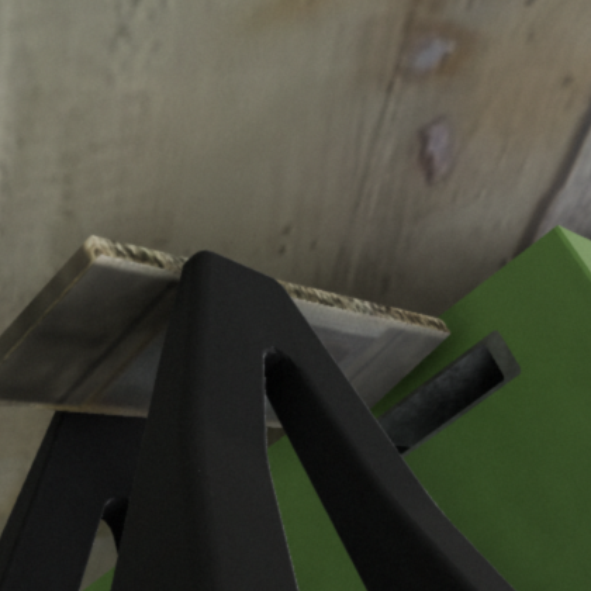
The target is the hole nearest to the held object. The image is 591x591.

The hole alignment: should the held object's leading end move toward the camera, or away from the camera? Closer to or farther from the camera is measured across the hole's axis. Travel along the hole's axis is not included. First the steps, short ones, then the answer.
Leading end at [392, 376], hole at [426, 410]
Gap along the axis ≈ 4.3 mm
Pushed straight in, it lands at [405, 379]
Its miss has a component of 24.1 px away from the camera
Scale that way ≈ 5.09 px/mm
Offset = 24.1 / 5.09 = 4.7 mm
So: toward
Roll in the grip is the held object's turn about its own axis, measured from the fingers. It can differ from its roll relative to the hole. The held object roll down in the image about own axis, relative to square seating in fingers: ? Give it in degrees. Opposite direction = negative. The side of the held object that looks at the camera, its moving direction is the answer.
-9
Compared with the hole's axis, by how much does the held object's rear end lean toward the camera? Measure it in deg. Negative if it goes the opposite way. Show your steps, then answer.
If it were straight, the held object would be seen about 32° from end-on
It's seen about 31° from end-on
Its rear end leans 32 - 31 = 1° toward the camera, so its leading end points away from the camera
So: 1
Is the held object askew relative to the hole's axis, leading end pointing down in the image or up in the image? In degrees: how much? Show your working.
Leading end at [392, 376]
50 mm back along its center line: [203, 347]
If it were straight, that would be at [200, 339]
The difference has a component of 8.0 px down in the image
At about 7.51 px/mm, that's 8.0 / 7.51 = 1.1 mm
Its rear end leans asin(1.1 / 50) = 1° that way, so its leading end points up in the image
So: up, 1°
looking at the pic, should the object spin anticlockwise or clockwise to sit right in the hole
clockwise
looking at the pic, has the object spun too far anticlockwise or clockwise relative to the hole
anticlockwise
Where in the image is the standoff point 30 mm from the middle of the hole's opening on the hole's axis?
[324, 394]
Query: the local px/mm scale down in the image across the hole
6.2
